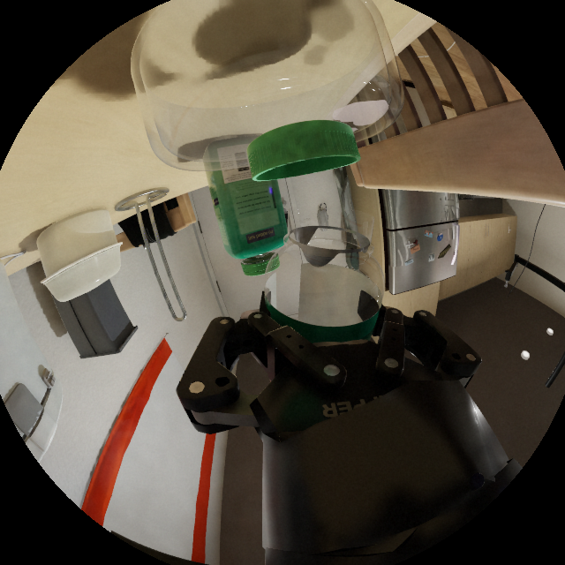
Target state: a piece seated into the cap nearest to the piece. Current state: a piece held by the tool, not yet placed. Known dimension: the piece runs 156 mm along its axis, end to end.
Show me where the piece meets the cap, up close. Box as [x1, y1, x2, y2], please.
[180, 130, 440, 390]
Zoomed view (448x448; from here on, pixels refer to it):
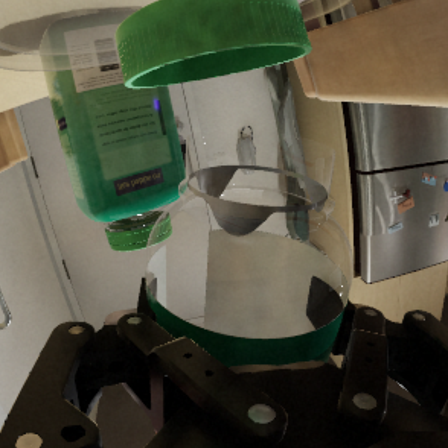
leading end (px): [261, 141]
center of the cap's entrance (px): [217, 65]
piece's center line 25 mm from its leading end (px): [255, 209]
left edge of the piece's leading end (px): [186, 136]
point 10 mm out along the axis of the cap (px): [224, 95]
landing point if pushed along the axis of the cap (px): [246, 62]
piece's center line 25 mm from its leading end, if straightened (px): [271, 211]

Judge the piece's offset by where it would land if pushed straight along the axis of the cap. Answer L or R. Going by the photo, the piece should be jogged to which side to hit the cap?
L

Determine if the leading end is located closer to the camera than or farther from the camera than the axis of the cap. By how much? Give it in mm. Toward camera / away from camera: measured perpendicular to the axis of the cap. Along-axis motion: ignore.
Hard to tell from this view: probably between 5.0 mm closer and 10.0 mm farther. A closer look or another angle would help.

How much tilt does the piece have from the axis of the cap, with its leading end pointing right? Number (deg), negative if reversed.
13

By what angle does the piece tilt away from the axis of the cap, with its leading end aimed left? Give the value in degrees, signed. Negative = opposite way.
-13

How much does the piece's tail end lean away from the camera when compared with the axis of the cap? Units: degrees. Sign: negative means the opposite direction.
5

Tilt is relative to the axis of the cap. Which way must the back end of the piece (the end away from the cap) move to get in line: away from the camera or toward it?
Toward it
